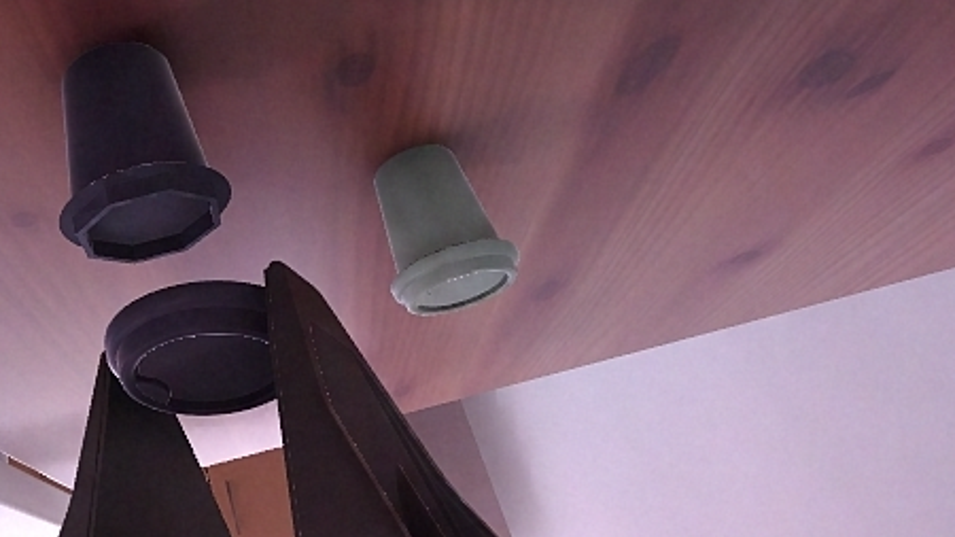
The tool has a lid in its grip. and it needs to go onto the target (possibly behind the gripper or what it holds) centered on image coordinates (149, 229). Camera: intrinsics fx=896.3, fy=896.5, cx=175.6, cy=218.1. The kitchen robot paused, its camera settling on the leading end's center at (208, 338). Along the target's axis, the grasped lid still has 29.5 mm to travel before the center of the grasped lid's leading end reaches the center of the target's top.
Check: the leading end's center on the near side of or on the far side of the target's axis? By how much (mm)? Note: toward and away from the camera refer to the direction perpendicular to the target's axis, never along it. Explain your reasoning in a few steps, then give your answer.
Leading end at (208, 338), target at (149, 229)
Gap along the axis ≈ 29.5 mm
Pushed straight on, it lands at (172, 193)
Its miss has a component of 29.9 px to the near side
Scale that way ≈ 2.38 px/mm
Offset = 29.9 / 2.38 = 12.6 mm
Final answer: Near side, 12.6 mm

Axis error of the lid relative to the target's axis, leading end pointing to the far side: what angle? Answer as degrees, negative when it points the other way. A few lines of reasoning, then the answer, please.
If it were straight, the lid would be seen about 71° from end-on
It's seen about 59° from end-on
Its tail end leans 71 - 59 = 12° to the near side, so its leading end points to the far side
Final answer: +12

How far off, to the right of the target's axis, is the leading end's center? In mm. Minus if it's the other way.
+5.9

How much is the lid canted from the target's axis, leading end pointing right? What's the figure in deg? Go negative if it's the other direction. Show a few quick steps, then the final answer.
Leading end at (208, 338)
10 mm back along its center line: (212, 390)
If it were straight, that would be at (221, 393)
The difference has a component of 9.1 px left
At about 5.97 px/mm, that's 9.1 / 5.97 = 1.5 mm
Its tail end leans asin(1.5 / 10) = 9° that way, so its leading end points right
Final answer: +9
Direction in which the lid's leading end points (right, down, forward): [-0.04, -0.78, 0.62]
